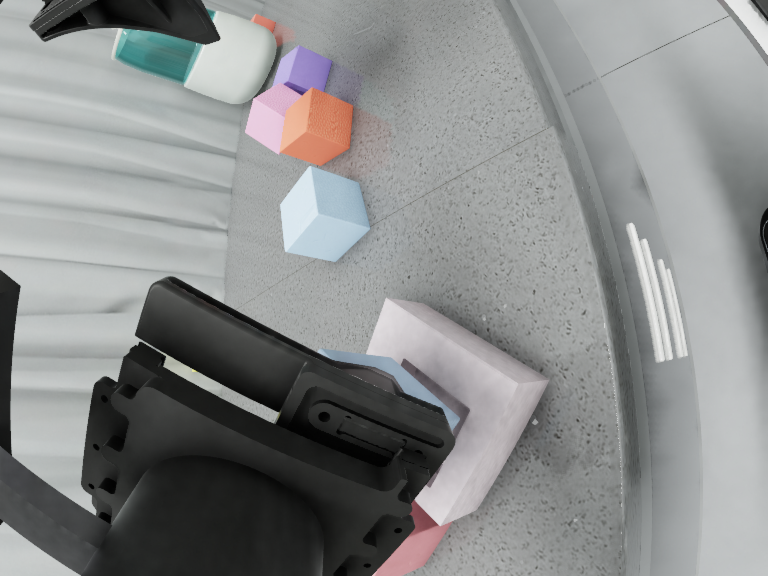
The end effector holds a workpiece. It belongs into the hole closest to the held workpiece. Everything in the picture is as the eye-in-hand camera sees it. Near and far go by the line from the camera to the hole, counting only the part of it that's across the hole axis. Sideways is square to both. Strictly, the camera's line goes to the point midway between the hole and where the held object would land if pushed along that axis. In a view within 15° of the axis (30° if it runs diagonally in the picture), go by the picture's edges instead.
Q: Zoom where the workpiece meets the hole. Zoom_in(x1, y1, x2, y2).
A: zoom_in(300, 300, 570, 570)
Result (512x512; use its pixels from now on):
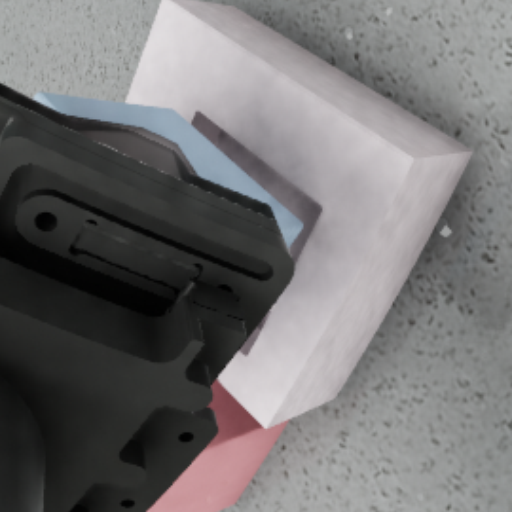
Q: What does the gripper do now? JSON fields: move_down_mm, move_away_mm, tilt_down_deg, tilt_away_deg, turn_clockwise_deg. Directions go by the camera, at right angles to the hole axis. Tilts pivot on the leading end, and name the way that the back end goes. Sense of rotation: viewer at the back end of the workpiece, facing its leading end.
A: {"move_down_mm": 0.0, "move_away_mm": 0.0, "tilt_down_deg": 1, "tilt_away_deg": 11, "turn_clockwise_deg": -5}
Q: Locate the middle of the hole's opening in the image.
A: x=221, y=232
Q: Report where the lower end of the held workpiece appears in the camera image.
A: x=187, y=237
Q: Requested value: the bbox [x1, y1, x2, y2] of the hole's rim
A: [140, 109, 323, 358]
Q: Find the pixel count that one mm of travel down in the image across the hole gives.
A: 3.2
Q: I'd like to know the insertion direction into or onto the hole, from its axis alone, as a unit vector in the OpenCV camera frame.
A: [0.75, 0.13, 0.64]
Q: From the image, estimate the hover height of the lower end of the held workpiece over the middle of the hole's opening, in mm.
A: 14.1 mm
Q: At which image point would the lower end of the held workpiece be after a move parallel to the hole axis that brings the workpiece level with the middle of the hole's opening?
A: x=221, y=232
